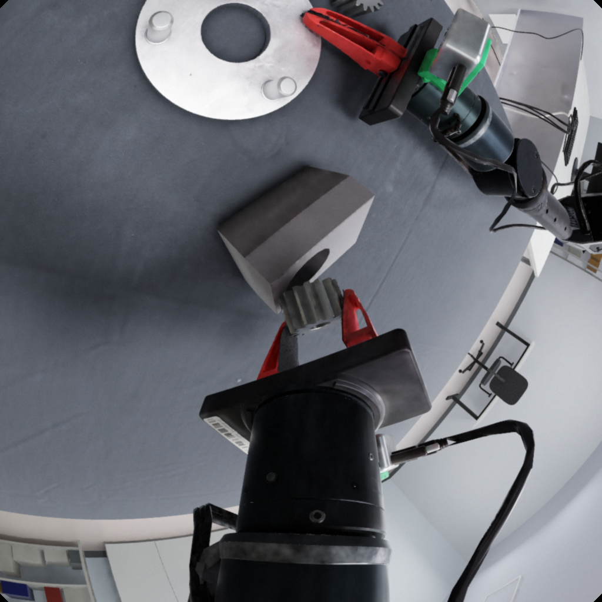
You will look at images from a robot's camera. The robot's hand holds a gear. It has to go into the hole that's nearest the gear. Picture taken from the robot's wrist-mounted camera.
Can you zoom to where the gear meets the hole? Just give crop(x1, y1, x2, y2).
crop(250, 230, 370, 350)
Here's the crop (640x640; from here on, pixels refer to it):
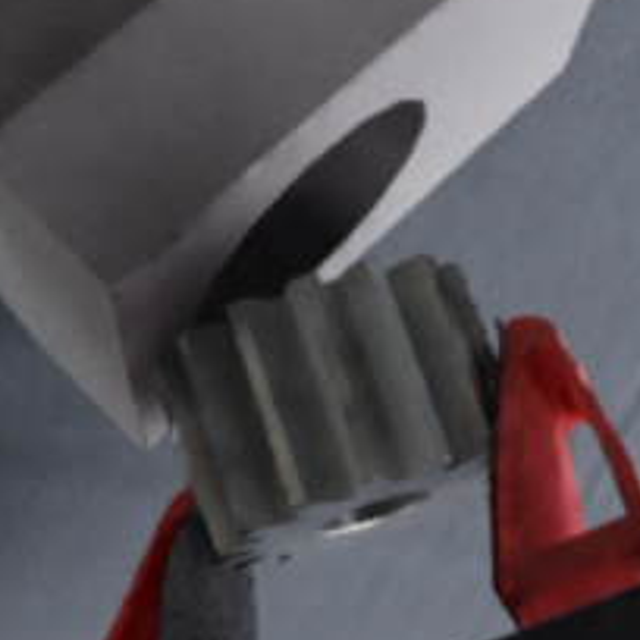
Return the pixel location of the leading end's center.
(309, 326)
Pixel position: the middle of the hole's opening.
(312, 223)
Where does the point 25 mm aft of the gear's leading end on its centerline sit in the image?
(371, 507)
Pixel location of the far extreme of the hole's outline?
(336, 250)
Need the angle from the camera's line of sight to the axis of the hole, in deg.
76 degrees
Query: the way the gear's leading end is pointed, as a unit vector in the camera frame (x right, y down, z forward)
[-0.31, -0.91, 0.26]
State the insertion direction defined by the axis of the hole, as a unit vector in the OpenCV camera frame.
[-0.70, -0.69, 0.19]
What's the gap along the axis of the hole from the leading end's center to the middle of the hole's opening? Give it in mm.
9 mm
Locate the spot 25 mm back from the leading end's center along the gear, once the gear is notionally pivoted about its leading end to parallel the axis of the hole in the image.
(448, 461)
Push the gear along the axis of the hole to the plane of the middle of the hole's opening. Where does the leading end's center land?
(258, 277)
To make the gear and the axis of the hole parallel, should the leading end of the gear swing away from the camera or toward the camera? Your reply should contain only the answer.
Toward
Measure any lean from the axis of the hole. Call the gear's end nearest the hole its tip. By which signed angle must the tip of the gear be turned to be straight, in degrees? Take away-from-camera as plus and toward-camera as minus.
-8°
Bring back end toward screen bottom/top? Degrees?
Toward screen top, 25°
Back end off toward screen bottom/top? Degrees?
Toward screen bottom, 25°
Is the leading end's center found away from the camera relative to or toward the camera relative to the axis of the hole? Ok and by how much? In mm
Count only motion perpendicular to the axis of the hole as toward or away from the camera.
Toward, 1 mm
